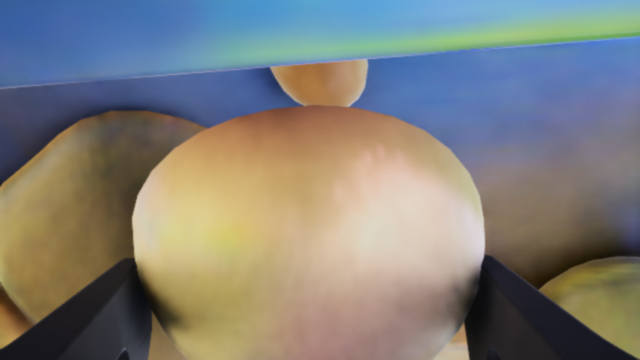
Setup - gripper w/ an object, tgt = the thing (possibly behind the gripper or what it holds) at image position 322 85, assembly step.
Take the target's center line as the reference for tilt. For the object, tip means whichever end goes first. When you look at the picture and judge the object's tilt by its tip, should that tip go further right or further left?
The tip should go further left.
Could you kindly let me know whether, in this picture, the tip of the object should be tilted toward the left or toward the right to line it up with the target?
The tip should be tilted toward the left.
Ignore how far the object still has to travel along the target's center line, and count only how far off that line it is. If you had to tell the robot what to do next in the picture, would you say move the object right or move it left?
I'd say move it right.
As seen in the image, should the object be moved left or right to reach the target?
Right
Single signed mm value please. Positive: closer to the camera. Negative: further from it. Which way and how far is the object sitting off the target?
-7.0
